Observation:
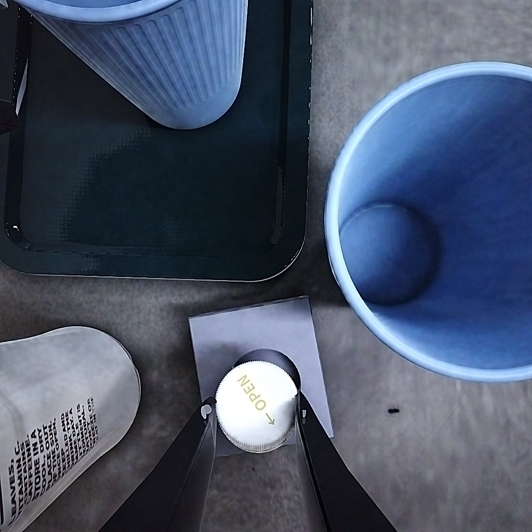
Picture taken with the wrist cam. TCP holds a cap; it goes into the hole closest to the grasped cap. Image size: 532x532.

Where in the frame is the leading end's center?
(259, 410)

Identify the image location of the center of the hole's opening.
(264, 385)

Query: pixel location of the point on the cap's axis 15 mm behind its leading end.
(256, 400)

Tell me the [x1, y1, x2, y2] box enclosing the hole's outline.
[228, 348, 300, 422]

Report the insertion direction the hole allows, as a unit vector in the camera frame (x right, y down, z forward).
[0.03, 0.05, 1.00]

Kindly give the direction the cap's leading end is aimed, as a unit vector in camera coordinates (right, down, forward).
[0.05, 0.51, 0.86]

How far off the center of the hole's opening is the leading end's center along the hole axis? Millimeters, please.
Hard to tell from nearly end-on: roughly 14 to 34 mm. A look from the side would help.

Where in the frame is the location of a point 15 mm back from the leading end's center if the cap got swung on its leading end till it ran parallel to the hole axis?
(256, 422)

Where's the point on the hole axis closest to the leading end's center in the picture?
(262, 398)

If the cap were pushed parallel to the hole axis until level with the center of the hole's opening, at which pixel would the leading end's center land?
(261, 396)

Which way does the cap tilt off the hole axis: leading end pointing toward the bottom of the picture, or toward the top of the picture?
Down

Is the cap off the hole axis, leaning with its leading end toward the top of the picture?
No

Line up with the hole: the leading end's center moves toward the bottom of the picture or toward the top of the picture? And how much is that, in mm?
Up, 4.7 mm
